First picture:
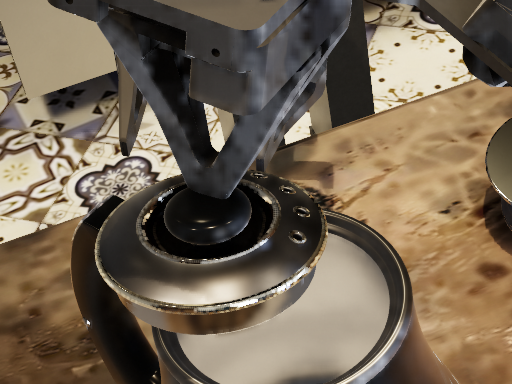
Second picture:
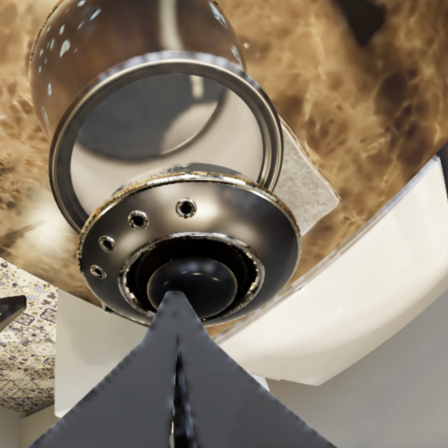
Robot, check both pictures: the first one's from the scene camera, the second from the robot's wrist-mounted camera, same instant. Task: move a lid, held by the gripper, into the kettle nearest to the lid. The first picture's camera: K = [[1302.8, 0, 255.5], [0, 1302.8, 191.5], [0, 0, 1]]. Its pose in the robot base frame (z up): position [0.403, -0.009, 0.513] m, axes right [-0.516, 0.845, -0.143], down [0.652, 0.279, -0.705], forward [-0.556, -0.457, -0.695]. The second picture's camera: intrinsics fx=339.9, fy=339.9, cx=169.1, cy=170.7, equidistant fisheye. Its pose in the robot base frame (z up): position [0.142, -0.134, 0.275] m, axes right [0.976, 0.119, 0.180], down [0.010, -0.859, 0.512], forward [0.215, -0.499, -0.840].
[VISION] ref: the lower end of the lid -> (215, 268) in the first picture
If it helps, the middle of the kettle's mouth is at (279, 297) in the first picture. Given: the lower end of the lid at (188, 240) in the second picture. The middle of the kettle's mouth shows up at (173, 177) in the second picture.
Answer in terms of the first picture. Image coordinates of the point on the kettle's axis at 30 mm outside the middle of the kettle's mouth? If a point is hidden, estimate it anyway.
(267, 239)

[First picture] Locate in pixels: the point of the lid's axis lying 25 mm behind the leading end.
(207, 210)

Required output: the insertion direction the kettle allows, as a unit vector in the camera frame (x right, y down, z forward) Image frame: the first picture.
[0.14, 0.71, 0.69]

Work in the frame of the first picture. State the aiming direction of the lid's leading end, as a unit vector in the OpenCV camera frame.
[0.09, 0.82, 0.57]

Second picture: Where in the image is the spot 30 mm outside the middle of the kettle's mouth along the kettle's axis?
(192, 230)

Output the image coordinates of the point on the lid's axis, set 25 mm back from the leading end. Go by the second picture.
(192, 293)

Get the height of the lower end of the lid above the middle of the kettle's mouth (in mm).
12 mm

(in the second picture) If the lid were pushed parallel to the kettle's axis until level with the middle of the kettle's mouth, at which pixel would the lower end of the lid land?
(182, 220)

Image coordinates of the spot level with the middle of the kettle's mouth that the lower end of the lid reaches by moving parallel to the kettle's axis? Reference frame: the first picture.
(221, 291)

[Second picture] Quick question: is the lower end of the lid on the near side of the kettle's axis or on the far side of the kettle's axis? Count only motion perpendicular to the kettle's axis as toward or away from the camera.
Far side

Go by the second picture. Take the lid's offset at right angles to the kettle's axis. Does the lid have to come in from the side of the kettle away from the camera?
Yes

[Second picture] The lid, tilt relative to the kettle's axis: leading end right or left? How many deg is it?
Right, 10°

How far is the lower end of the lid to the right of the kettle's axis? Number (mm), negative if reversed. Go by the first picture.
-19

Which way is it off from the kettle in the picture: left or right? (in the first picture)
Left

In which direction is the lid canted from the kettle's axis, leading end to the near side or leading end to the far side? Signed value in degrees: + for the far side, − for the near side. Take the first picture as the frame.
-9

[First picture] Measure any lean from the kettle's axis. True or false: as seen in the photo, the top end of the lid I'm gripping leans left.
False
